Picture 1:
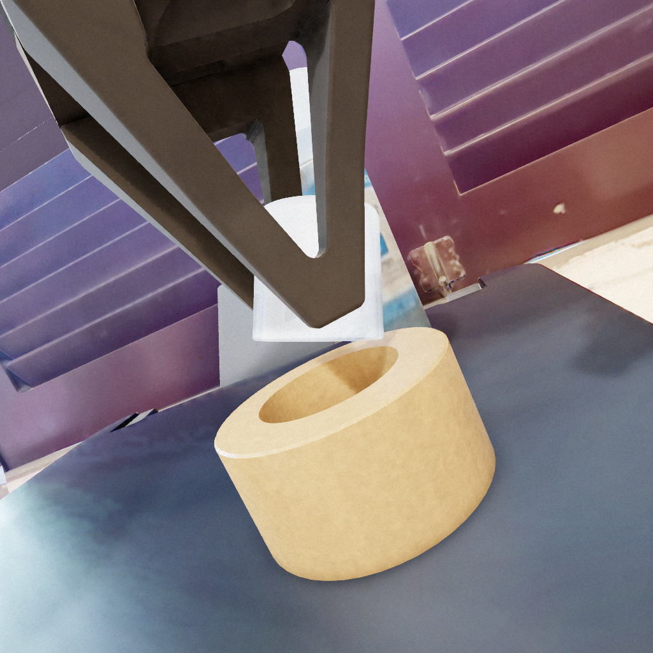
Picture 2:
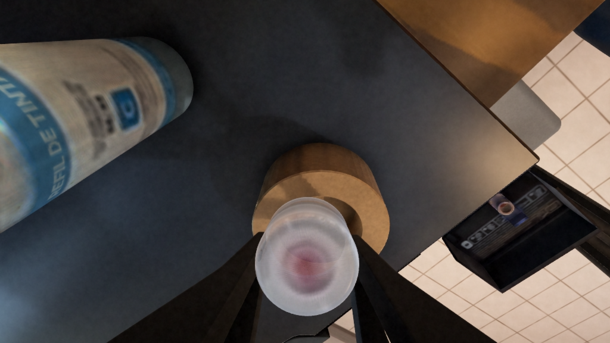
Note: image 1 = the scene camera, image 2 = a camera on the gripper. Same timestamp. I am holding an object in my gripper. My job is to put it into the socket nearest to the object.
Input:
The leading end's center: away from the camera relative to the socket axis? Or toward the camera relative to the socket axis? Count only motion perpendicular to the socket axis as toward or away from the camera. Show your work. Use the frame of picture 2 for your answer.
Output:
Picture 2: leading end at [307, 237], socket at [320, 231]
Picture 1: leading end at [318, 339], socket at [327, 381]
Let g be the gap along the axis, d the offset away from picture 2's camera, and s the offset to the right in picture 2
s ≈ -5.7 mm
In picture 2 it looks 2.5 mm out along the axis: 0.63 g + 0.77 d + 0.03 s = 2.5
In picture 1 it looks 11.3 mm out along the axis: 0.96 g - 0.09 d - 0.26 s = 11.3
Solving: g = 9.8 mm, d = -4.5 mm
Final answer: toward

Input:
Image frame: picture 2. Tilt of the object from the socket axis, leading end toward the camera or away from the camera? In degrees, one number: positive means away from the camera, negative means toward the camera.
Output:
+26

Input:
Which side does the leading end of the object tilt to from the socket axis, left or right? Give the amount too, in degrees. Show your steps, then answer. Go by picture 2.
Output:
Leading end at [307, 237]
30 mm back along its center line: [307, 262]
If it were straight, that would be at [306, 297]
The difference has a component of 1.4 px right
At about 3.02 px/mm, that's 1.4 / 3.02 = 0.5 mm
Its tail end leans asin(0.5 / 30) = 1° that way, so its leading end points left
Final answer: left, 1 degree

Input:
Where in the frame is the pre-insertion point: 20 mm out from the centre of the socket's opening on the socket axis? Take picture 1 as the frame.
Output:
[295, 312]

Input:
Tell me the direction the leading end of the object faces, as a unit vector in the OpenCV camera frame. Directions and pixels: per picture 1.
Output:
[0.01, 1.00, 0.01]

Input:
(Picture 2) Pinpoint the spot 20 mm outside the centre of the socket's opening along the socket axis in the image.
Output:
[321, 263]

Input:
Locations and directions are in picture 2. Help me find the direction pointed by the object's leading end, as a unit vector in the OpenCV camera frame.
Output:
[0.02, -0.03, 1.00]

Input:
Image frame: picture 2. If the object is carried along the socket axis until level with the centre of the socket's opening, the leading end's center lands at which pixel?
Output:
[307, 223]

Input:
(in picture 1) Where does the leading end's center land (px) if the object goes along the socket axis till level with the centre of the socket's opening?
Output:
[333, 370]

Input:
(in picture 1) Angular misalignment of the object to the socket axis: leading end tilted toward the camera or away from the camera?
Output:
toward

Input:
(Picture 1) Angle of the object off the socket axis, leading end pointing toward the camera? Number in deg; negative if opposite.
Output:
+8
